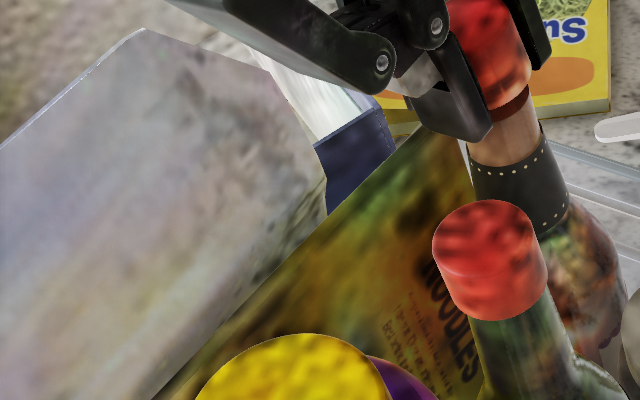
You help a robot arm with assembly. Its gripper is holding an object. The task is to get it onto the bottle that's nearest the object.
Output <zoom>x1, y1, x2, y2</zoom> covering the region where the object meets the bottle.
<zoom>410, 10, 560, 160</zoom>
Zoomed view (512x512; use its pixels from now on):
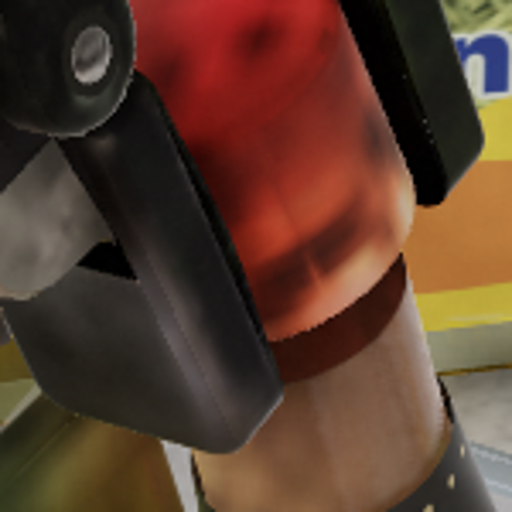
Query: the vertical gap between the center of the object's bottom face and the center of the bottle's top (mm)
6.4 mm
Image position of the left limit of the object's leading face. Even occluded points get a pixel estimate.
(109, 291)
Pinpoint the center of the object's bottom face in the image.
(260, 236)
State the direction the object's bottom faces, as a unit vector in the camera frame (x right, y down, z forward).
[0.38, 0.64, 0.67]
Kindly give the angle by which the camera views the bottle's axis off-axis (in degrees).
48 deg
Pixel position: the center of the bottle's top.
(277, 294)
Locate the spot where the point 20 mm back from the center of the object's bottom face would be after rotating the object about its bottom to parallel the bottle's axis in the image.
(204, 49)
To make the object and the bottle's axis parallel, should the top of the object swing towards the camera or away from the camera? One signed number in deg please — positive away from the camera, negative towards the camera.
-1
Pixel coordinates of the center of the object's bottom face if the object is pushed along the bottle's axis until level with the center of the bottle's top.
(276, 292)
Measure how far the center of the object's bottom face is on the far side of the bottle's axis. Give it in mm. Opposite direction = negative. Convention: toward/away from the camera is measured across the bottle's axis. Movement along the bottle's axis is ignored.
+0.3
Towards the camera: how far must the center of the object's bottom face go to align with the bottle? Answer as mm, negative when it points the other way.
+0.3
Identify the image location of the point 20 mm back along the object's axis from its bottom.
(185, 53)
